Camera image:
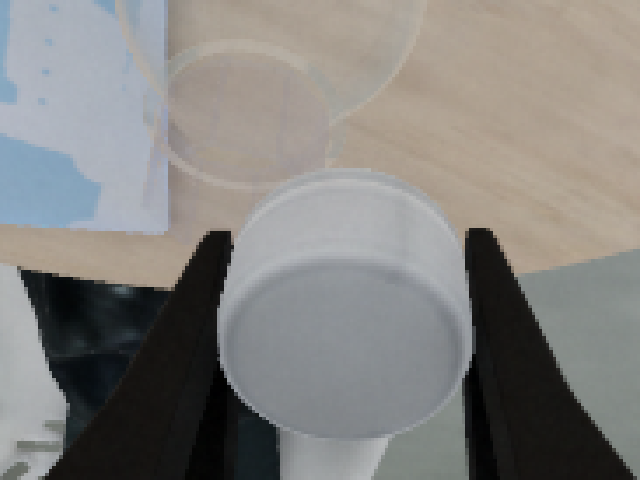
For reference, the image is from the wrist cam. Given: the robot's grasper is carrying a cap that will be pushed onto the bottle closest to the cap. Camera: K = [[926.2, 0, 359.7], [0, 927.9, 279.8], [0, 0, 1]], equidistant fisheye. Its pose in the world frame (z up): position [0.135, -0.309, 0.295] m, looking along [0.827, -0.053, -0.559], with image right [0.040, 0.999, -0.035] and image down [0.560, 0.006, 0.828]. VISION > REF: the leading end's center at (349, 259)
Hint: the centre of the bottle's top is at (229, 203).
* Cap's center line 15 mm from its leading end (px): (345, 325)
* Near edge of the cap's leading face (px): (364, 163)
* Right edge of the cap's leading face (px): (457, 272)
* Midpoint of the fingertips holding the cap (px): (349, 254)
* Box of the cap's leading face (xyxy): [240, 162, 459, 343]
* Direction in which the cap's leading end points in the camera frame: [0.02, -0.59, 0.81]
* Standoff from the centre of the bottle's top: 0.0072 m
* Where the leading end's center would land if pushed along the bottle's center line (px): (351, 219)
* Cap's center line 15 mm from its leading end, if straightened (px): (344, 351)
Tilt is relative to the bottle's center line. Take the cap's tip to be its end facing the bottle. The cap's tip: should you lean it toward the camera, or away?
toward
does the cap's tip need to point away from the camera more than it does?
no
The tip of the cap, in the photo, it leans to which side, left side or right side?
right
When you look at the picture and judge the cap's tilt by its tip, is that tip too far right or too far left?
The tip is too far right.
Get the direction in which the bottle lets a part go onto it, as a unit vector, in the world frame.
[0.00, 0.00, -1.00]
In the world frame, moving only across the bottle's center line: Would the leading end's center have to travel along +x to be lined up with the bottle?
No
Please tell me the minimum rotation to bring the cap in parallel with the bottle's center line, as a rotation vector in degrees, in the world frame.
[1, 20, 0]
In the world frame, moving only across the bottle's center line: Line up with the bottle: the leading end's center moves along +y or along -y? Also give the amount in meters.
0.0175 m -y
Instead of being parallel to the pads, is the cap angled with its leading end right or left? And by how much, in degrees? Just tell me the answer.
0°
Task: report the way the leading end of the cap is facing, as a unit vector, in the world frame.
[0.34, -0.02, -0.94]
